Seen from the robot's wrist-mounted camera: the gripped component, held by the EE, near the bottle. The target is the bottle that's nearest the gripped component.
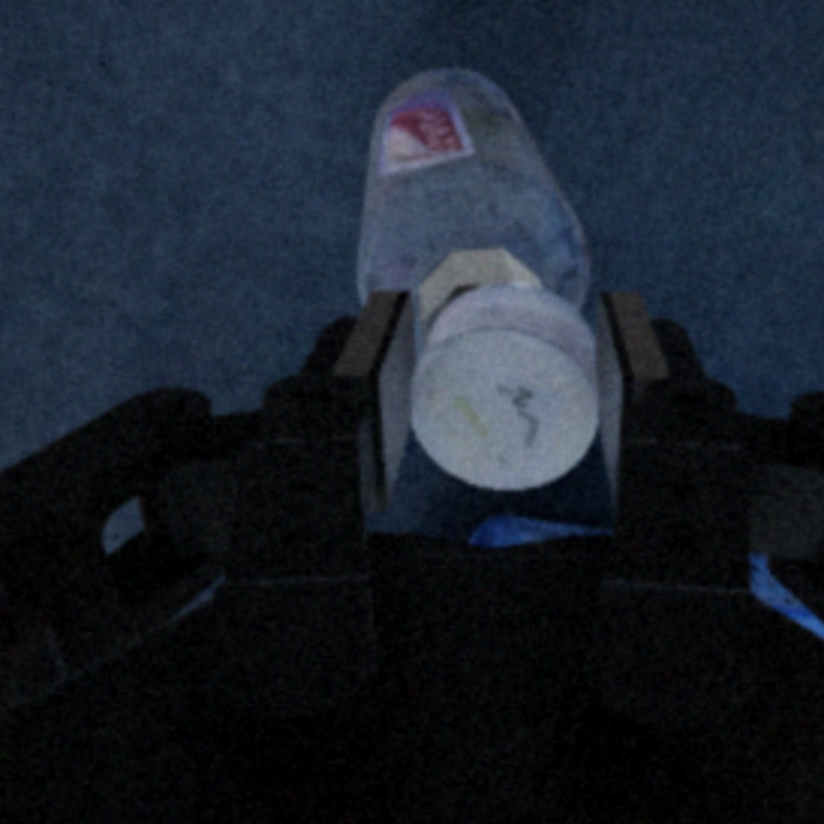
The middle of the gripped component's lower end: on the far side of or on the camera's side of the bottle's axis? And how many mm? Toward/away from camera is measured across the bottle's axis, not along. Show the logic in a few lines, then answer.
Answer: Leading end at (513,358), bottle at (487,343)
Gap along the axis ≈ 5.5 mm
Pushed straight on, it lands at (509,345)
Its miss has a component of 7.2 px away from the camera
Scale that way ≈ 4.47 px/mm
Offset = 7.2 / 4.47 = 1.6 mm
So: 1.6 mm to the far side
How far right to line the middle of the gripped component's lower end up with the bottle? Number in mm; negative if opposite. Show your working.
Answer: Leading end at (513,358), bottle at (487,343)
Gap along the axis ≈ 5.5 mm
Pushed straight on, it lands at (509,345)
Its miss has a component of 21.4 px right
Scale that way ≈ 5.08 px/mm
Offset = 21.4 / 5.08 = 4.2 mm
So: -4.2
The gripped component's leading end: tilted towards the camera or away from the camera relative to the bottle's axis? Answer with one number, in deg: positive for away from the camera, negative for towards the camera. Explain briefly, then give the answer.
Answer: Leading end at (513,358)
20 mm back along its center line: (502,411)
If it were straight, that would be at (527,412)
The difference has a component of 5.5 px towards the camera
At about 4.88 px/mm, that's 5.5 / 4.88 = 1.1 mm
Its back end leans asin(1.1 / 20) = 3° that way, so its leading end points away from the camera
So: 3
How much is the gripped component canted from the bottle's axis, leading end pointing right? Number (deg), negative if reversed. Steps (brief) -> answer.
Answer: Leading end at (513,358)
20 mm back along its center line: (502,411)
If it were straight, that would be at (527,412)
The difference has a component of 23.7 px left
At about 5.81 px/mm, that's 23.7 / 5.81 = 4.1 mm
Its back end leans asin(4.1 / 20) = 12° that way, so its leading end points right
So: 12
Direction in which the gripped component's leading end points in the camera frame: [0.11, -0.29, 0.95]
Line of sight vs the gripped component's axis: 28°
